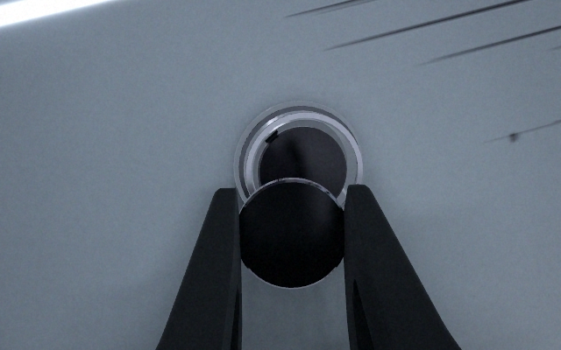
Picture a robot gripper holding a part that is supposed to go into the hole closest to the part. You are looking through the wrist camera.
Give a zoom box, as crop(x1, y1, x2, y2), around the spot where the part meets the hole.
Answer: crop(90, 40, 370, 320)
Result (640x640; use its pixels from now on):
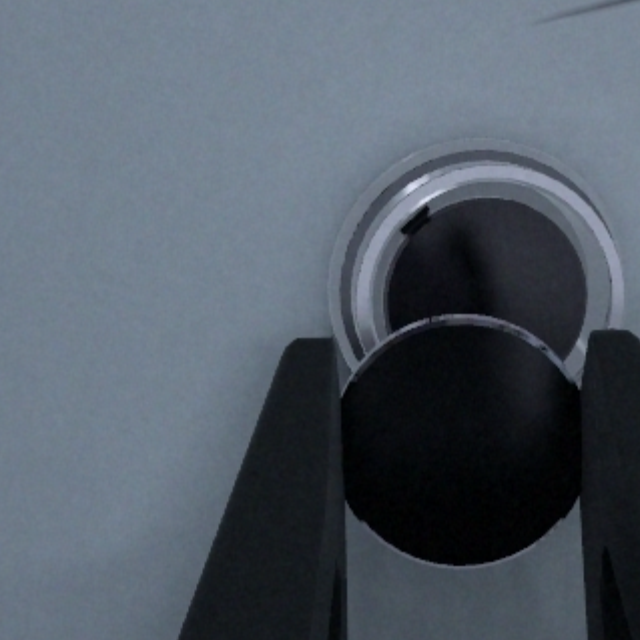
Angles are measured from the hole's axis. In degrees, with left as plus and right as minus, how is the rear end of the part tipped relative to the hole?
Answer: +6.4°
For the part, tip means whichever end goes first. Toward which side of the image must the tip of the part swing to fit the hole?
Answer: Left
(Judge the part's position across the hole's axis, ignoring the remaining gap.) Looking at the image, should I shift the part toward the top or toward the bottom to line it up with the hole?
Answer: Shift it toward the top of the image.
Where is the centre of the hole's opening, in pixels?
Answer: [491, 301]
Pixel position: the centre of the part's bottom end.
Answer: [460, 436]
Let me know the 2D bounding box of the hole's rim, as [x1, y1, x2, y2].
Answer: [372, 183, 607, 417]
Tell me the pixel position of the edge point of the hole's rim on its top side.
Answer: [492, 180]
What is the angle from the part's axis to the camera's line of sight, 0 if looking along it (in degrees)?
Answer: 15.4°
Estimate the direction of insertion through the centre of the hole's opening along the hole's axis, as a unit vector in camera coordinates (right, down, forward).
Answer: [-0.13, -0.17, 0.98]
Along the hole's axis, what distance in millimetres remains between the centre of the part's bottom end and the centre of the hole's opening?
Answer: Can't tell exactly from nearly end-on: roughly 14 to 28 mm. A look from the side would help.
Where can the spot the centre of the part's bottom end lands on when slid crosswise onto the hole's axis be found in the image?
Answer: [540, 346]
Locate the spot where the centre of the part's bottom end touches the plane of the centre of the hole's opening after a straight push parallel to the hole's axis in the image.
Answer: [424, 376]
